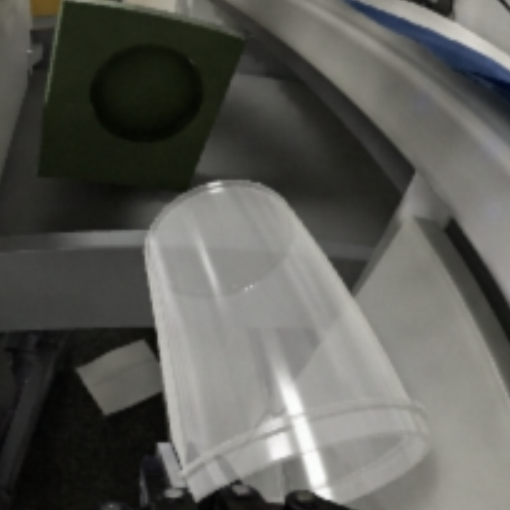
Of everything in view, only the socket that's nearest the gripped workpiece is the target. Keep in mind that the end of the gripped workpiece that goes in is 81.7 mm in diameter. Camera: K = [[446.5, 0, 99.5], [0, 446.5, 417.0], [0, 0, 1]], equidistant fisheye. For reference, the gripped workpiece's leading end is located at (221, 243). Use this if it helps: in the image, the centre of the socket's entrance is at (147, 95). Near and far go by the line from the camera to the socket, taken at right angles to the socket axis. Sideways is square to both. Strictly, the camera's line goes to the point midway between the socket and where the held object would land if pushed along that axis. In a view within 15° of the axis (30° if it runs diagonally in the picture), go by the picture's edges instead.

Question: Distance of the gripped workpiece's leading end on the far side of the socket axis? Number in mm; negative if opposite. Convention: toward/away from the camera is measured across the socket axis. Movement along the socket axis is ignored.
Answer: 17

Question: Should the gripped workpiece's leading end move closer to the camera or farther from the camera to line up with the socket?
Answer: Closer

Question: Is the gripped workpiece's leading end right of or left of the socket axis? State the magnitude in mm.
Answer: 1 mm right
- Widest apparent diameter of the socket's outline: 114 px
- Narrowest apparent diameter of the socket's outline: 98 px
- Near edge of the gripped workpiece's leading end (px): (195, 185)
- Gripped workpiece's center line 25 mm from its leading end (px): (235, 277)
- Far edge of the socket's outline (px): (170, 137)
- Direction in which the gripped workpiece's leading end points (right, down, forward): [-0.11, -0.88, 0.46]

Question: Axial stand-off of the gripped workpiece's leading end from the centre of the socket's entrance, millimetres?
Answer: Can't tell exactly from this far: roughly 143 to 179 mm. A closer look would help.
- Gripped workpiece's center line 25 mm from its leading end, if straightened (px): (235, 278)
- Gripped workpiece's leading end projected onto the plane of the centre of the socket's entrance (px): (158, 112)
